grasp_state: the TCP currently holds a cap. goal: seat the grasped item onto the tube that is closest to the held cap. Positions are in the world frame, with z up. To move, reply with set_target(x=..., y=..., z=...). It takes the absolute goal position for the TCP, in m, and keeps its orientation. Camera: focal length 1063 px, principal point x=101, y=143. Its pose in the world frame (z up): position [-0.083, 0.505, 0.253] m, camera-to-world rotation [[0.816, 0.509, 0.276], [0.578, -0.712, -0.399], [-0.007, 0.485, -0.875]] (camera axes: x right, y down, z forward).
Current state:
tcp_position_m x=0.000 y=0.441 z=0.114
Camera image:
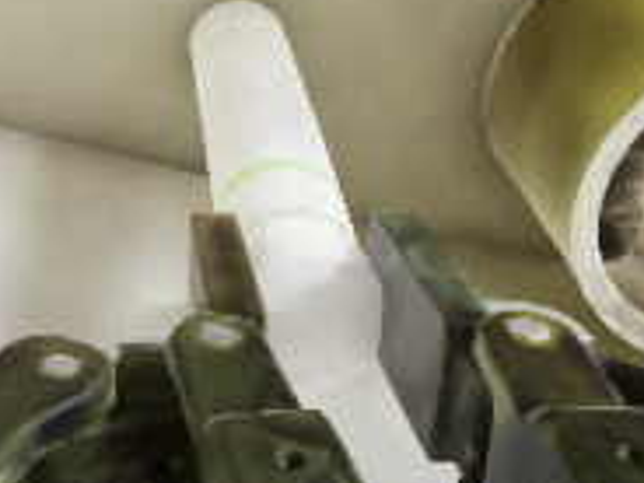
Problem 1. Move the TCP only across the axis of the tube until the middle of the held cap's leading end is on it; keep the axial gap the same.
set_target(x=0.002, y=0.440, z=0.114)

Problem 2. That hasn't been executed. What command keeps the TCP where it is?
set_target(x=0.000, y=0.441, z=0.114)
